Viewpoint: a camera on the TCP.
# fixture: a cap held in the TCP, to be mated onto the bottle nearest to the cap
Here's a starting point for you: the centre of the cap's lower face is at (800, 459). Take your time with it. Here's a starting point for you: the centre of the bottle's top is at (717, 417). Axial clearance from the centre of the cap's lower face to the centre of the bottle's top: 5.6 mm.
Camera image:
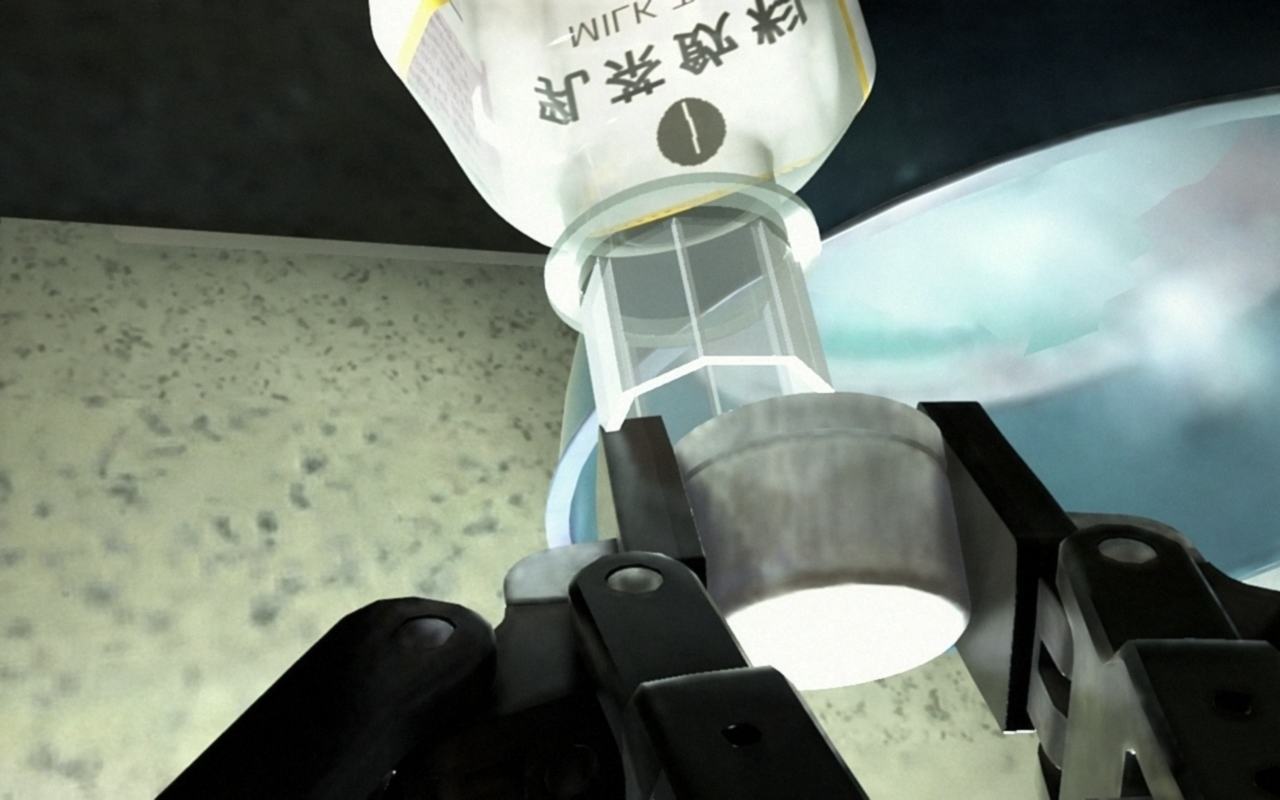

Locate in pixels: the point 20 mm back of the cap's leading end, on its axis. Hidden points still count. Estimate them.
(825, 626)
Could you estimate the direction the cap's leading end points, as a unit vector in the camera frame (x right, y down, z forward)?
[-0.08, -0.87, 0.49]
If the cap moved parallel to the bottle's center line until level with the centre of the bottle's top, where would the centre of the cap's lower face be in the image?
(790, 416)
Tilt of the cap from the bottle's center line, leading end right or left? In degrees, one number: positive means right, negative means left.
5
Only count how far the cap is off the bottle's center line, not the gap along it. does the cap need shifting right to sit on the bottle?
no
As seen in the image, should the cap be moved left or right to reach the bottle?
Left
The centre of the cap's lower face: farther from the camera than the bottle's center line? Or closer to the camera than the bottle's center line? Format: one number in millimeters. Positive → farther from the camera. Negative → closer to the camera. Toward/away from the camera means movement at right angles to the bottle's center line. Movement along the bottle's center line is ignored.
3.8
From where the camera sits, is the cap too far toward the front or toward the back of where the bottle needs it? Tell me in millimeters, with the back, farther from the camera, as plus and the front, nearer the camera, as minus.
+3.8 mm
